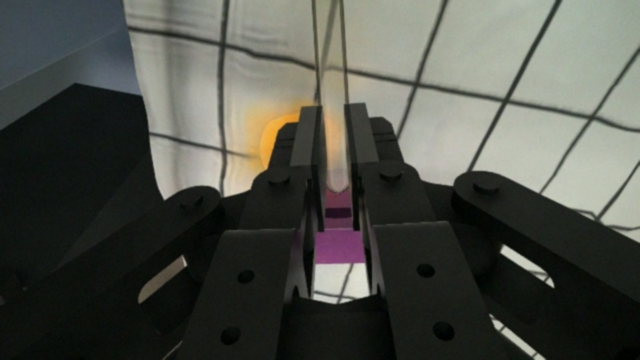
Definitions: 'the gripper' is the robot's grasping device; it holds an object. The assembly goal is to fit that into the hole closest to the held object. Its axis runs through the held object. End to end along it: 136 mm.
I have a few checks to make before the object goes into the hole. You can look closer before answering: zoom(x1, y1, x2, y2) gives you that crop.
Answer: zoom(240, 40, 450, 250)
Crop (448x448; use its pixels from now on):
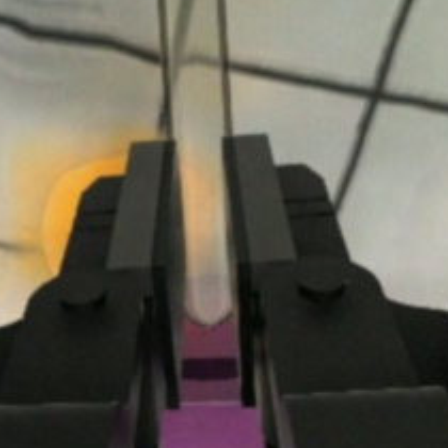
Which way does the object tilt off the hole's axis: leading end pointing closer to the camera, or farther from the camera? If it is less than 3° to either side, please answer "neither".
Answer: Closer
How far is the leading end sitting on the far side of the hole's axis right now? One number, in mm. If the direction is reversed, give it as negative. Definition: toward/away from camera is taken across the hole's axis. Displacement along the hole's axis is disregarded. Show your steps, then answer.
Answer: Leading end at (209, 327), hole at (211, 369)
Gap along the axis ≈ 14.2 mm
Pushed straight in, it lands at (212, 388)
Its miss has a component of 19.1 px closer to the camera
Scale that way ≈ 3.66 px/mm
Offset = 19.1 / 3.66 = 5.2 mm
Answer: -5.2
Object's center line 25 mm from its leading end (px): (202, 184)
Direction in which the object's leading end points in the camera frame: [0.07, 0.92, 0.40]
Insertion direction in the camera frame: [0.07, 0.81, 0.59]
